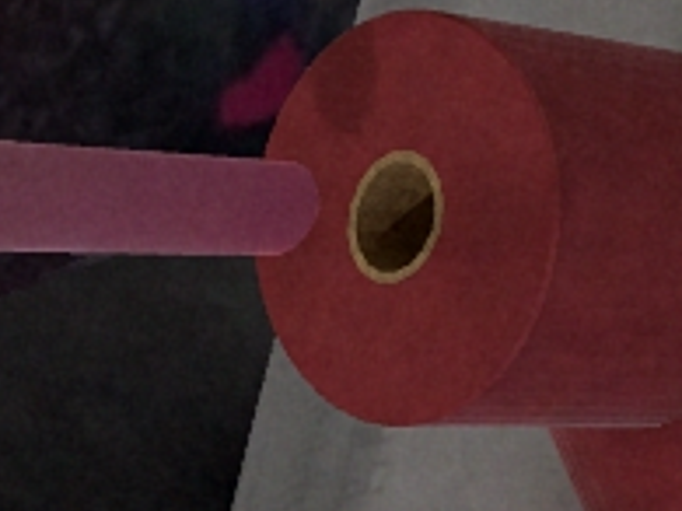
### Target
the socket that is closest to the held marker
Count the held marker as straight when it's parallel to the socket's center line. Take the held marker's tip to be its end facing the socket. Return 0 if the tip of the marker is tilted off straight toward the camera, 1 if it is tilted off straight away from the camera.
1

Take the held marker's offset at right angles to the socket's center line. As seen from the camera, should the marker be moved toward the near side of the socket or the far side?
near
